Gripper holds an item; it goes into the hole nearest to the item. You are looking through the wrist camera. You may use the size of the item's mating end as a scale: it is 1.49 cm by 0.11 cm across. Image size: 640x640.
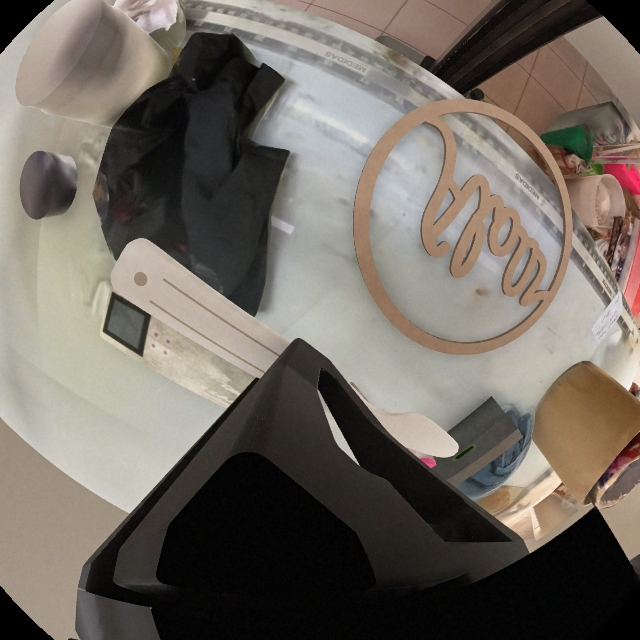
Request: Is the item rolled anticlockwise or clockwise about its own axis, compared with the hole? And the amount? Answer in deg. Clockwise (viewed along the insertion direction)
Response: anticlockwise, 6 deg
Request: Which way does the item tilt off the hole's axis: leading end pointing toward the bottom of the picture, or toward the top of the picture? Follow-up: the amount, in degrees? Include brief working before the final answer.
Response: Leading end at [454, 453]
50 mm back along its center line: [420, 435]
If it were straight, that would be at [420, 432]
The difference has a component of 2.3 px toward the bottom of the picture
At about 1.77 px/mm, that's 2.3 / 1.77 = 1.3 mm
Its back end leans asin(1.3 / 50) = 1° that way, so its leading end points toward the top of the picture
Final answer: up, 1 deg
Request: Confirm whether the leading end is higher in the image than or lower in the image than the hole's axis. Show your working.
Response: Leading end at [454, 453], hole at [464, 452]
Gap along the axis ≈ 34.4 mm
Pushed straight in, it lands at [470, 462]
Its miss has a component of 11.3 px toward the bottom of the picture
Scale that way ≈ 1.23 px/mm
Offset = 11.3 / 1.23 = 9.2 mm
Final answer: lower
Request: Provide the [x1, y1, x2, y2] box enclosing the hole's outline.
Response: [454, 445, 473, 459]
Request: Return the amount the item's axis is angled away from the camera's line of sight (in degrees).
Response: 24 deg
